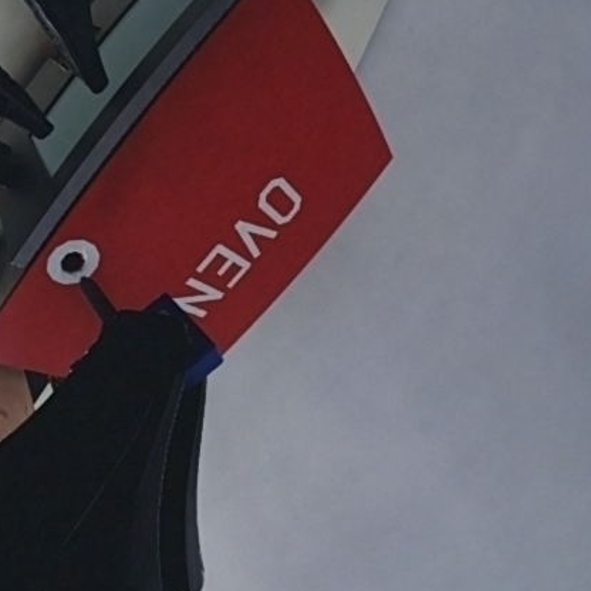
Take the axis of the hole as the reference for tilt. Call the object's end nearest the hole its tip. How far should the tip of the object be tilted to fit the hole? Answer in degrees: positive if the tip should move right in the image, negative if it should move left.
+6°
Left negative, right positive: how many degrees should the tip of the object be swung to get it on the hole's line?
6°
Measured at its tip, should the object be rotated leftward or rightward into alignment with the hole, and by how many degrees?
Rightward, 6°
